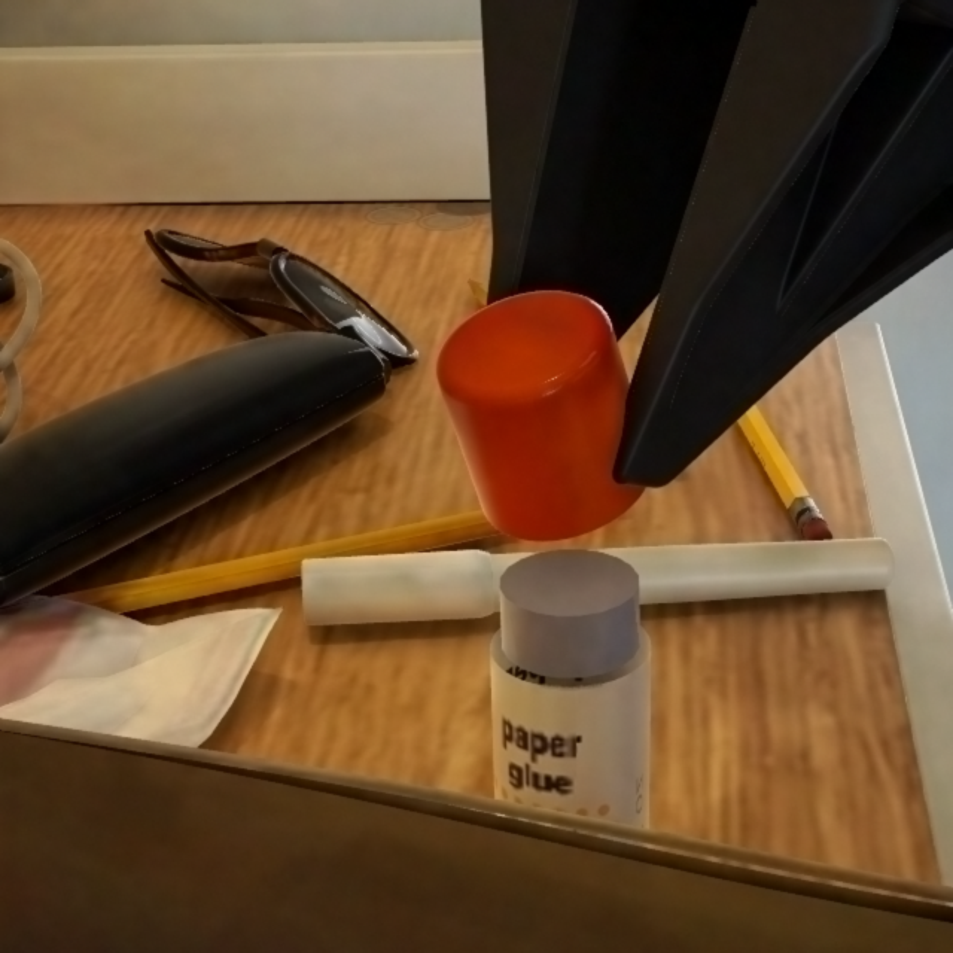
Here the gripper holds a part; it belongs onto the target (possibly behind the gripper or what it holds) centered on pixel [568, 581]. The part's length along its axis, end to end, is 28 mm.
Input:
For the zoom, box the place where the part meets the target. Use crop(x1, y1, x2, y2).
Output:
crop(370, 220, 900, 750)
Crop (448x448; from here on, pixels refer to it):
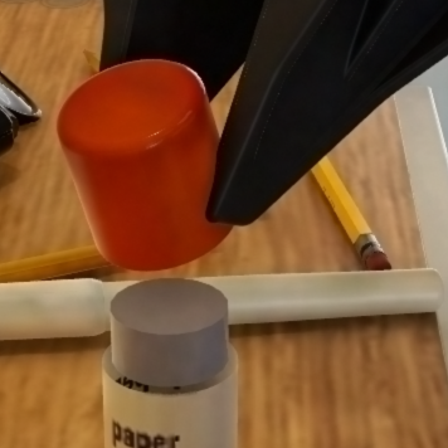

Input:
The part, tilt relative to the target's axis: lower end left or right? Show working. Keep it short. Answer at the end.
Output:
Lower end at (166, 221)
20 mm back along its center line: (137, 134)
If it were straight, that would be at (164, 118)
The difference has a component of 27.1 px left
At about 5.75 px/mm, that's 27.1 / 5.75 = 4.7 mm
Its back end leans asin(4.7 / 20) = 14° that way, so its lower end points right
=> right

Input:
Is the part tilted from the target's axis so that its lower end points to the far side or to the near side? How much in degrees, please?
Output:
far side, 13°

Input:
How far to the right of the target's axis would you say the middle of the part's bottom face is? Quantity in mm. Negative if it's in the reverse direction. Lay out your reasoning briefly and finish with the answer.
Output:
Lower end at (166, 221), target at (168, 305)
Gap along the axis ≈ 17.1 mm
Pushed straight on, it lands at (168, 305)
Its miss has a component of 0.1 px left
Scale that way ≈ 5.43 px/mm
Offset = 0.1 / 5.43 = 0.0 mm
=> 0.0

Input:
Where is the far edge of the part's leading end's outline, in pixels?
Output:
(161, 176)

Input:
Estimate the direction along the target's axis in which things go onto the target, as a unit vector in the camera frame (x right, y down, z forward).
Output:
[0.04, 0.90, 0.43]

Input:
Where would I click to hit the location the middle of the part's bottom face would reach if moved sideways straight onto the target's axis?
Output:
(166, 221)
